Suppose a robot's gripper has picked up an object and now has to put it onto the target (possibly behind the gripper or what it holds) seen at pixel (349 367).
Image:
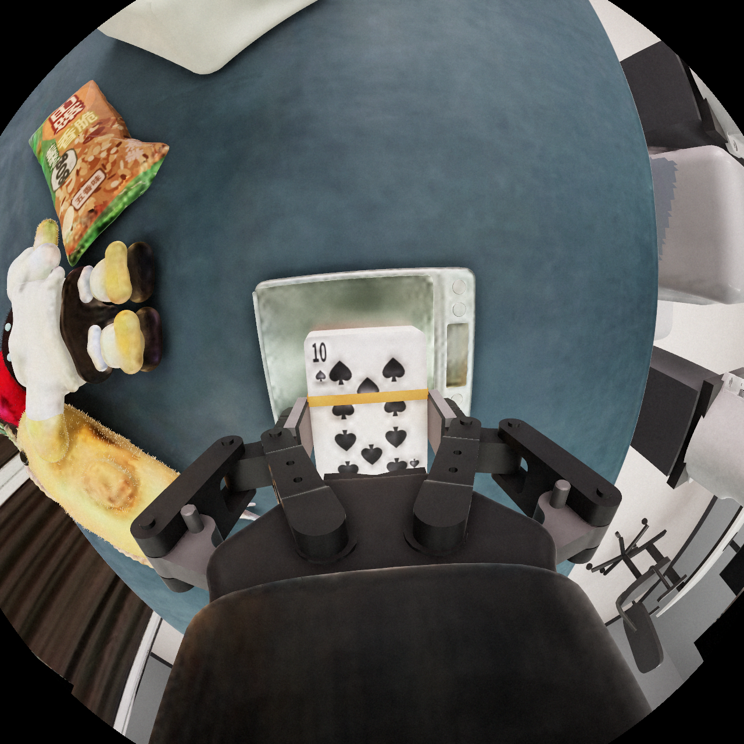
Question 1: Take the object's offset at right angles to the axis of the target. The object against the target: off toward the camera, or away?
away
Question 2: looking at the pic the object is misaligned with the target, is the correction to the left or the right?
to the left
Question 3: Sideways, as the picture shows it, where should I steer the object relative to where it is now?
Further left
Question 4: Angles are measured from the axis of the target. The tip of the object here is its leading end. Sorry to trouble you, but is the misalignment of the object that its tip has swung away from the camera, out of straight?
Yes
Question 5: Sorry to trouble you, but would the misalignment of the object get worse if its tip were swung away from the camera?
Yes
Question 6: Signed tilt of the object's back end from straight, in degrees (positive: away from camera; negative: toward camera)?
-11°
